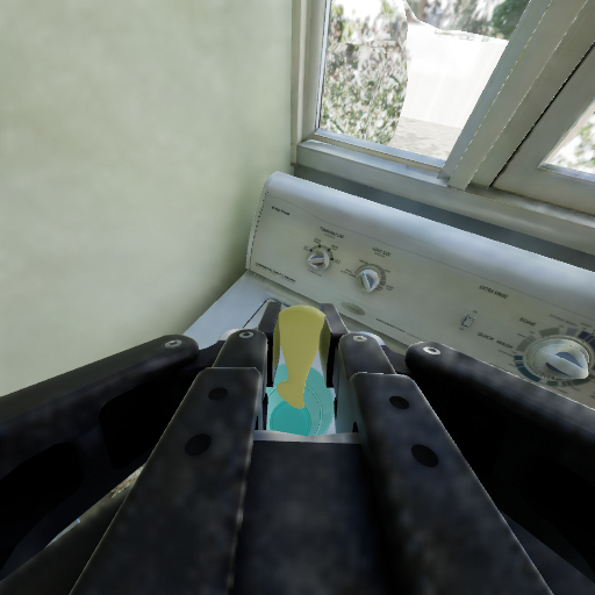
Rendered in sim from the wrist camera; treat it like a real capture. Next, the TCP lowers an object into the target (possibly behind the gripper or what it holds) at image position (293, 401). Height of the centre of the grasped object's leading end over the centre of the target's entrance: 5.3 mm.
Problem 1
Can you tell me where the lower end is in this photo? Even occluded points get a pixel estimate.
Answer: [298, 408]

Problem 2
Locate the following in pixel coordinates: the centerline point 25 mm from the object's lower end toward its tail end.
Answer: [299, 402]

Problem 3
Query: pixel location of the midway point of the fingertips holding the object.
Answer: [300, 322]

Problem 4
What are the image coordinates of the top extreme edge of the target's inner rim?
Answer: [293, 363]

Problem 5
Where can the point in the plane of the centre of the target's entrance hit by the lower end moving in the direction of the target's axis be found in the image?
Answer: [298, 409]

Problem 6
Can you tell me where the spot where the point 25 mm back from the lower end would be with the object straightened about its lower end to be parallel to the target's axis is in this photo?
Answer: [299, 402]

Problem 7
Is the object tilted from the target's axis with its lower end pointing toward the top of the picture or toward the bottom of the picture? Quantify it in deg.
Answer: 0°

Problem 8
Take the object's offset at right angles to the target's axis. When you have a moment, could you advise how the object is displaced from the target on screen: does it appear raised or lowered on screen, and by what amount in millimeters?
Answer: Lowered, 8 mm

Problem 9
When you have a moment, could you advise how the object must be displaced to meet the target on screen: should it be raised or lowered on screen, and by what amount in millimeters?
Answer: Raised, 8 mm

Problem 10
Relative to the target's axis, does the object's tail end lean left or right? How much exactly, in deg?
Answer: 1° left

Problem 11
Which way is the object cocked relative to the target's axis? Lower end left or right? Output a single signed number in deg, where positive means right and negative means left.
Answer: 1
